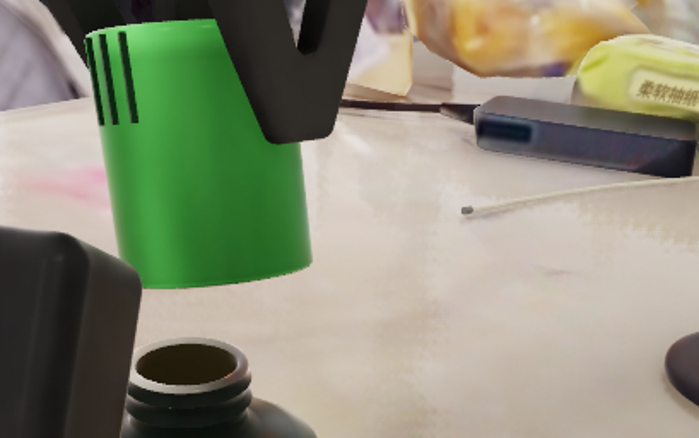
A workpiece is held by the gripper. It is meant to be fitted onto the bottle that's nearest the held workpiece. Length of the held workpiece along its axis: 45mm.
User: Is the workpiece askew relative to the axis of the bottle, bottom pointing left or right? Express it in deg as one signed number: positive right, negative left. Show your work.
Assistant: Bottom at x=219, y=272
30 mm back along its center line: x=198, y=113
If it were straight, that would be at x=214, y=118
The difference has a component of 15.2 px left
At about 5.55 px/mm, that's 15.2 / 5.55 = 2.7 mm
Its tail end leans asin(2.7 / 30) = 5° that way, so its bottom points right
So: 5
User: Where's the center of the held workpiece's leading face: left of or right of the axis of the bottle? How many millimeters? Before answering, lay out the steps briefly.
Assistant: Bottom at x=219, y=272, bottle at x=186, y=360
Gap along the axis ≈ 21.1 mm
Pushed straight on, it lands at x=222, y=368
Its miss has a component of 35.5 px right
Scale that way ≈ 4.99 px/mm
Offset = 35.5 / 4.99 = 7.1 mm
So: 7.1 mm right
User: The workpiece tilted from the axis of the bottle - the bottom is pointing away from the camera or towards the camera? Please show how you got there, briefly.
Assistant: If it were straight, the workpiece would be seen about 68° from end-on
It's seen about 82° from end-on
Its tail end leans 82 - 68 = 14° away from the camera, so its bottom points towards the camera
So: Towards
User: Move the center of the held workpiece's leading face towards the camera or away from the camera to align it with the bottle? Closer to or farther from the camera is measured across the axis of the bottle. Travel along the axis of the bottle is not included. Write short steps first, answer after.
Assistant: Bottom at x=219, y=272, bottle at x=186, y=360
Gap along the axis ≈ 21.1 mm
Pushed straight on, it lands at x=222, y=368
Its miss has a component of 9.1 px towards the camera
Scale that way ≈ 2.18 px/mm
Offset = 9.1 / 2.18 = 4.2 mm
So: Away
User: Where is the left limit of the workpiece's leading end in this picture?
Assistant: x=122, y=282
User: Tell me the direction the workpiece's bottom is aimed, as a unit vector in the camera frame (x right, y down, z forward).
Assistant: [0.07, 0.96, 0.26]
